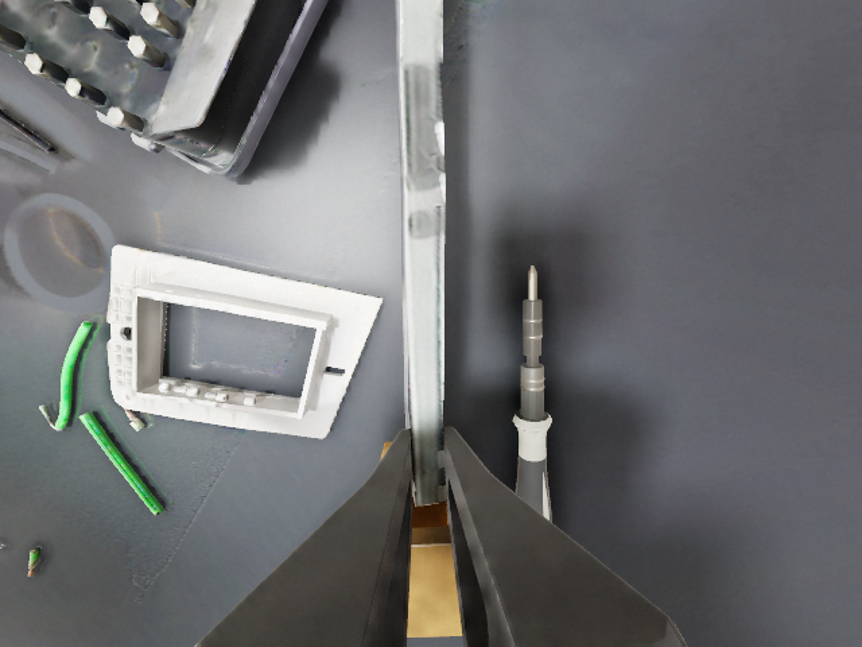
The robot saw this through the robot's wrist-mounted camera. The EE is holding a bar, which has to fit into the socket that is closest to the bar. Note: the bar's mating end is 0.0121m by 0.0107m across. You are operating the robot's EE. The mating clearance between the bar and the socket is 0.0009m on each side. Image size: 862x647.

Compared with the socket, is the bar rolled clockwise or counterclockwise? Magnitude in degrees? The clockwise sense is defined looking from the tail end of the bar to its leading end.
Counterclockwise, 12°
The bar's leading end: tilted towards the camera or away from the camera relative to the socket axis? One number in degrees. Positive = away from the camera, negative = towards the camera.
0
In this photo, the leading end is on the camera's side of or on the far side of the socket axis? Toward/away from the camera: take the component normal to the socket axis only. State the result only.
Far side
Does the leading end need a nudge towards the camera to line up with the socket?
Yes
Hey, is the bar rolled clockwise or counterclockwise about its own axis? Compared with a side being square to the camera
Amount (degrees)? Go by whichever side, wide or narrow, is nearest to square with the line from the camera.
Counterclockwise, 10°
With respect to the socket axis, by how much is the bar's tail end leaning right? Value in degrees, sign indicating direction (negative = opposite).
1
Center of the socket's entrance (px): (427, 511)
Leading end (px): (427, 494)
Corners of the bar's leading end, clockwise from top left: (409, 485), (438, 481), (446, 504), (414, 509)
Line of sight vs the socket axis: 50°
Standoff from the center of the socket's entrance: 2.9 mm
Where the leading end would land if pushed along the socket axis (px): (427, 502)
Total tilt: 1°
